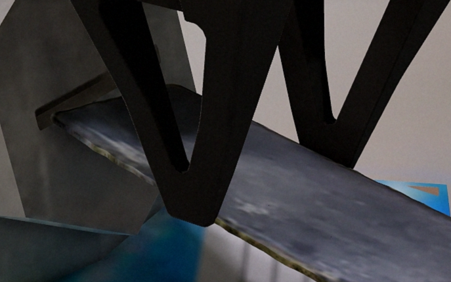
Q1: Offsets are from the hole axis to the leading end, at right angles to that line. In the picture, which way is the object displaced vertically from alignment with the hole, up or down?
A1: Down
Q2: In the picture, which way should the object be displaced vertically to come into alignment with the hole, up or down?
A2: Up
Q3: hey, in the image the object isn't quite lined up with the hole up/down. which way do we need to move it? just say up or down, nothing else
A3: up
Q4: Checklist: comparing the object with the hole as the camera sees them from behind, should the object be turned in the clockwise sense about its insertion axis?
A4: No
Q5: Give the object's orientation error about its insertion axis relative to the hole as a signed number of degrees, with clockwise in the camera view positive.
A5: 8.9°
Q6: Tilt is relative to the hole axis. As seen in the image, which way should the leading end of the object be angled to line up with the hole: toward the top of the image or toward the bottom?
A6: bottom
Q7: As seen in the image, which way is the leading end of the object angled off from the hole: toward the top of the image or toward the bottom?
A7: top
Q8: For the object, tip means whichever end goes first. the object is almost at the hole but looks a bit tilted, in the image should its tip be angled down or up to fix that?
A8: its tip should be angled down.
